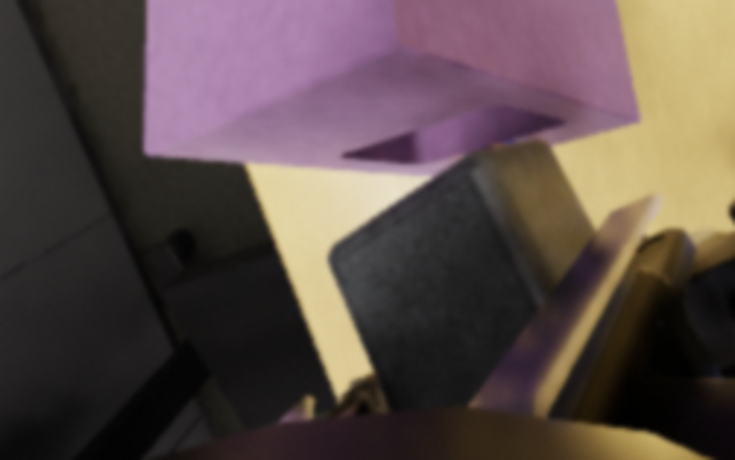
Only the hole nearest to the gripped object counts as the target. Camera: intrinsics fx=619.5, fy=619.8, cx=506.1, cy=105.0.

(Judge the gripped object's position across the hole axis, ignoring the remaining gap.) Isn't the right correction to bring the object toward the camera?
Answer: No
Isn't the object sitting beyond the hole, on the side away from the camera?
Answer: No
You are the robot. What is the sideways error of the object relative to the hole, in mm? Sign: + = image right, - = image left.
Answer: -6.0 mm
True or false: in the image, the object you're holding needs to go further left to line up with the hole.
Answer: False
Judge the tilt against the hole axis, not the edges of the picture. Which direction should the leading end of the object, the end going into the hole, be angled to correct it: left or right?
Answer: right
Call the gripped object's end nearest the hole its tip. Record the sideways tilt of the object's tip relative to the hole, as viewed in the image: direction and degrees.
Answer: Left, 19°
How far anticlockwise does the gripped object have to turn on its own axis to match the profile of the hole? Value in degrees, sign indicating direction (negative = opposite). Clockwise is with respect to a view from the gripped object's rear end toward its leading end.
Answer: 0
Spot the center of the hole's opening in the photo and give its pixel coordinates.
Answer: (453, 139)
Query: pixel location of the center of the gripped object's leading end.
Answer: (433, 189)
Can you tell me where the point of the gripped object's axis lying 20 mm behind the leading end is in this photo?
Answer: (472, 270)
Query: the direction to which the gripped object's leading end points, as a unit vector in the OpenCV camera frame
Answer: [-0.46, -0.86, 0.21]
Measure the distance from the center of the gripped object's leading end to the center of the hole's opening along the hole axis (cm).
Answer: 1.38
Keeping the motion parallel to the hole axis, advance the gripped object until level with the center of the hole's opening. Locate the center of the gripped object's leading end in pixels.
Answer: (427, 130)
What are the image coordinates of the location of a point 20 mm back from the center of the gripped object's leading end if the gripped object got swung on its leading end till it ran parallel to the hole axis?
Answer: (443, 280)
